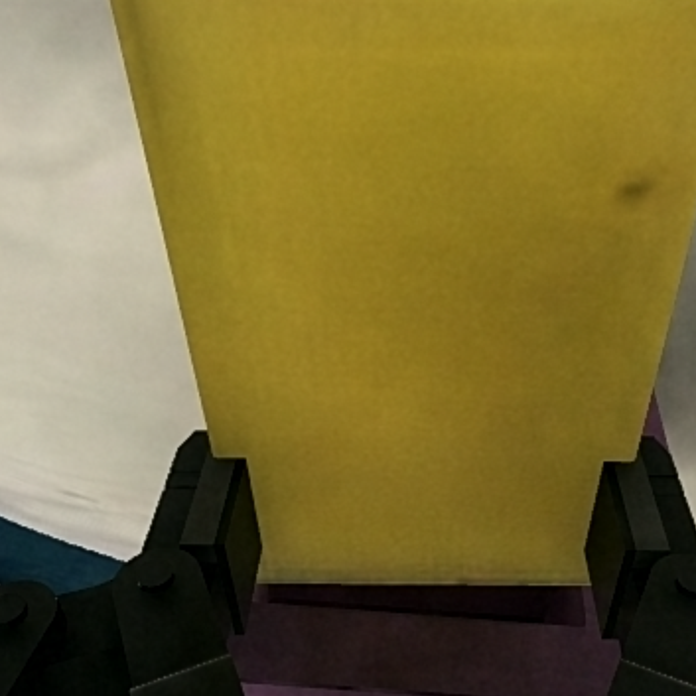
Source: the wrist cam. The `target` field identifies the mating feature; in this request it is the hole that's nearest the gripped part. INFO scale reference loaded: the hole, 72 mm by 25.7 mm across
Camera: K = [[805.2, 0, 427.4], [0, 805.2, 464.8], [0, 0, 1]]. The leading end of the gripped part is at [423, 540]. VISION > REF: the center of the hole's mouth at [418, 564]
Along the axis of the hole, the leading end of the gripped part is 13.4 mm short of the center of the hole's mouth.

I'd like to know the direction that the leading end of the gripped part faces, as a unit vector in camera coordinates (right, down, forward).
[-0.01, 0.74, 0.68]

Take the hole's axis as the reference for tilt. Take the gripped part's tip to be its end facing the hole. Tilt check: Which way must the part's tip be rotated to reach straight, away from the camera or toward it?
The tip must be rotated 4° away from the camera.

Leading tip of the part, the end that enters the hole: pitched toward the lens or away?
Toward the lens

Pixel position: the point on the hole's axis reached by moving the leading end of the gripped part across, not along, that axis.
[423, 525]

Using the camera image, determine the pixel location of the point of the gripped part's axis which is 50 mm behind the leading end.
[425, 331]

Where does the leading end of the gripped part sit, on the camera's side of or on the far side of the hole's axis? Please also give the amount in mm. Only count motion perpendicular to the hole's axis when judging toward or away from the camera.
Camera's side, 3.9 mm

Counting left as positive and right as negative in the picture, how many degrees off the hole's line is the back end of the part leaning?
5°

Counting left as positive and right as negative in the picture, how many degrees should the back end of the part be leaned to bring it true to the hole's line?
-5°

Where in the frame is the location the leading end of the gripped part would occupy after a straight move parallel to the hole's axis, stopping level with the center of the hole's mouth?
[417, 578]

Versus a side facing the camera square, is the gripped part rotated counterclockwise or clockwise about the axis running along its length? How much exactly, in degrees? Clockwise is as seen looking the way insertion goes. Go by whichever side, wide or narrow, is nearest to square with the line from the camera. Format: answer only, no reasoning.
0 deg

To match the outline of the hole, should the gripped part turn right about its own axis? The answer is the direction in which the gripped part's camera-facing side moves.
No

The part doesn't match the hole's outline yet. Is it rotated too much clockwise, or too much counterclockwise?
It's rotated too much counterclockwise.
